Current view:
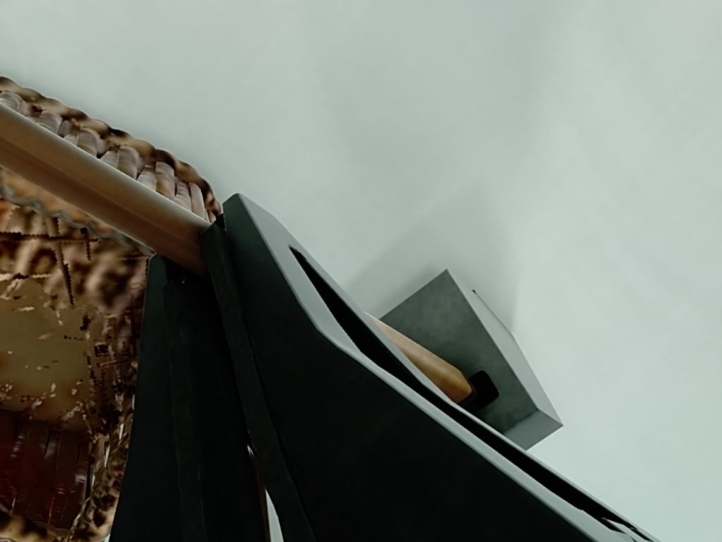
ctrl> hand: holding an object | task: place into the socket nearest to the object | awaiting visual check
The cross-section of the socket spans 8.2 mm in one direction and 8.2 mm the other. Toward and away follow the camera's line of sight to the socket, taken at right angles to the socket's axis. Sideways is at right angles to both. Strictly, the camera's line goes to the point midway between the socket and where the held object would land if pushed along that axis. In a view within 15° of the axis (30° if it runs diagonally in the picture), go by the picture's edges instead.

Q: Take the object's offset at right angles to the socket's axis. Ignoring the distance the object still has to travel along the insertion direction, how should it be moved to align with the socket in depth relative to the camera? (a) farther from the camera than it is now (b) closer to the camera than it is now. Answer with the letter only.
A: b
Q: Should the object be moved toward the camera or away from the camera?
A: toward the camera
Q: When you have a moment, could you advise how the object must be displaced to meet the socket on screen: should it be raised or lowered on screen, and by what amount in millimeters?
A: Raised, 2.6 mm
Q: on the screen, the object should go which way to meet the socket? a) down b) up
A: b
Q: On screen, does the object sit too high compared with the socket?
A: No
